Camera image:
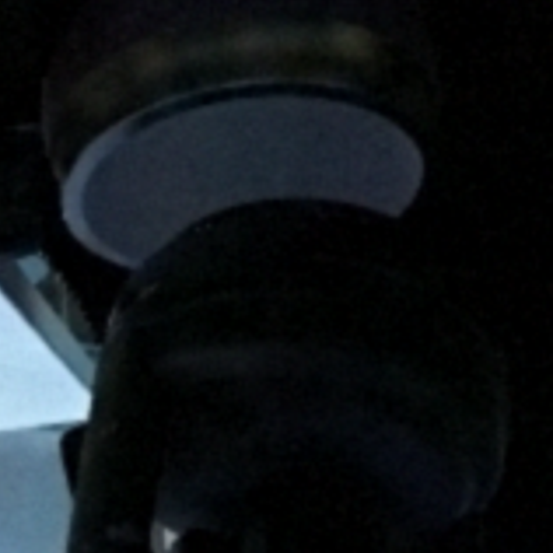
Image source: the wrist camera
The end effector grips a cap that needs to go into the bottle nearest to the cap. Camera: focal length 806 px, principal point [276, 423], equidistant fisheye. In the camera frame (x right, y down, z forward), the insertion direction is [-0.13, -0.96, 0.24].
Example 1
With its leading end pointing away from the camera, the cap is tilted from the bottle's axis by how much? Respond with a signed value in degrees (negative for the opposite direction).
21

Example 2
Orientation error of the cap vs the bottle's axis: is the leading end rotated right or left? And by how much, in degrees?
Right, 11°

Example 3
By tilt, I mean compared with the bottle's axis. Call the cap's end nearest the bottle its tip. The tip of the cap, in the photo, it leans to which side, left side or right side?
right

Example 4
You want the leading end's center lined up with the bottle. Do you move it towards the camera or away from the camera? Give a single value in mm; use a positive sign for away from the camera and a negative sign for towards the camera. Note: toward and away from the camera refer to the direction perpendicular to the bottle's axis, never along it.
-7.5

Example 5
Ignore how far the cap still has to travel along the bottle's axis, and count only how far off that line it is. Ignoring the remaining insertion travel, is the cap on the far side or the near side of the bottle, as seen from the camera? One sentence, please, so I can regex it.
It is on the far side.
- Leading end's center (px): [309, 330]
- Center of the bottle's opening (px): [253, 199]
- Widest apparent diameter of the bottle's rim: 344 px
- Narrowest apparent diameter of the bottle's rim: 173 px
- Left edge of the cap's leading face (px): [143, 330]
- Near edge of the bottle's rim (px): [234, 97]
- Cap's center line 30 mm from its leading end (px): [296, 458]
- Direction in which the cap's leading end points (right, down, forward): [0.10, -0.83, 0.55]
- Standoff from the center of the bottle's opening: 27.6 mm
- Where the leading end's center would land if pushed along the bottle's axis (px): [290, 211]
